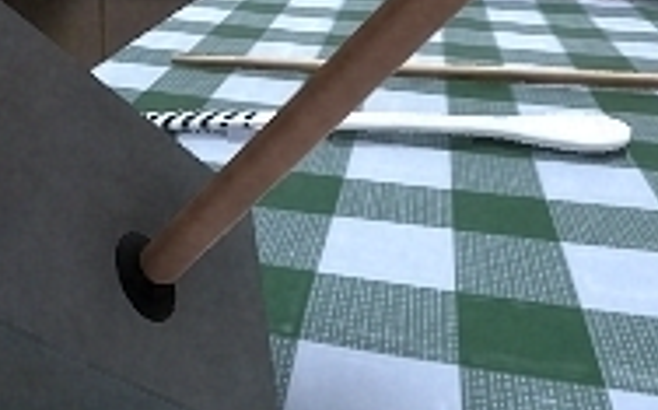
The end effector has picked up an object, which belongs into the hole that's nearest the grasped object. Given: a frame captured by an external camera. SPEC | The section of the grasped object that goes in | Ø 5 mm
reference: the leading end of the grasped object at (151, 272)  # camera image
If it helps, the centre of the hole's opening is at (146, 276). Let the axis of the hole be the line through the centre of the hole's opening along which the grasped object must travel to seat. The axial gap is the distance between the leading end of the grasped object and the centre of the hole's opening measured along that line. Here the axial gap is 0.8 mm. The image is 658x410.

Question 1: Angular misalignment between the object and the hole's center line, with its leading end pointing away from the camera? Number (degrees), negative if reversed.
-7

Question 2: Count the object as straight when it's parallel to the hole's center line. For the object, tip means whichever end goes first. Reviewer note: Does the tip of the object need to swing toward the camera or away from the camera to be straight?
The tip needs to swing 7° away from the camera.

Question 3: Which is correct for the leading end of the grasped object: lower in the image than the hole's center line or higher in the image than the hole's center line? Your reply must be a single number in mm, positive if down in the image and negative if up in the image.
-0.1

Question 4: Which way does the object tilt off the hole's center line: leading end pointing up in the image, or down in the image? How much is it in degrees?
Down, 18°

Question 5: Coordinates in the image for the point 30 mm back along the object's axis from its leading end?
(366, 60)

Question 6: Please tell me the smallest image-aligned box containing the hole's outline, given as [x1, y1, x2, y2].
[115, 231, 175, 322]

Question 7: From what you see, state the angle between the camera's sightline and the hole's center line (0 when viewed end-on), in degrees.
57°

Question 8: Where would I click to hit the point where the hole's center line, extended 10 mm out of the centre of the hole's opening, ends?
(226, 238)

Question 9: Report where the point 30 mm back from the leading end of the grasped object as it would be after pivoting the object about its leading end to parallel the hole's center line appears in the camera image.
(421, 145)

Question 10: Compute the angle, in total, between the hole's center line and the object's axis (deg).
19°
